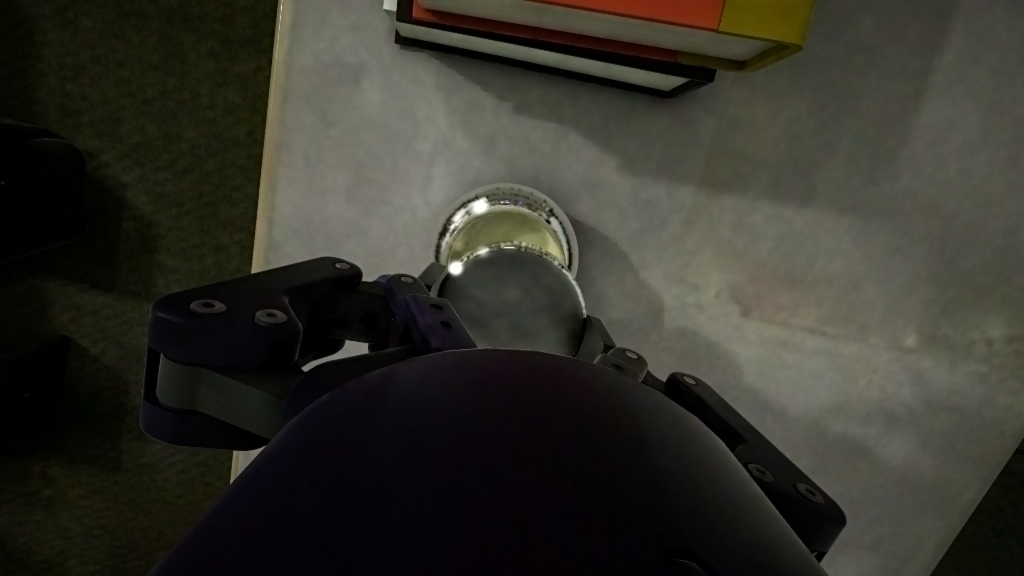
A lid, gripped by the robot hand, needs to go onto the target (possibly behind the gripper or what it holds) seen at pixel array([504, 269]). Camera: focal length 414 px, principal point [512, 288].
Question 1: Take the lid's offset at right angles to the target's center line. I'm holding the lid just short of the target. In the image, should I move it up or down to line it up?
up

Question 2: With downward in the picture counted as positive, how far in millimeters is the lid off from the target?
+13 mm

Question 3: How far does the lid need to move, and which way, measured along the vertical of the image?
13 mm toward the top

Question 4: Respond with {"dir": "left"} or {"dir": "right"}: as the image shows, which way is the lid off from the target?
{"dir": "right"}

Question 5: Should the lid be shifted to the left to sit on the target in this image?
Yes

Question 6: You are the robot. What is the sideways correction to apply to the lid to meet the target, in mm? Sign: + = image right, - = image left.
-2 mm
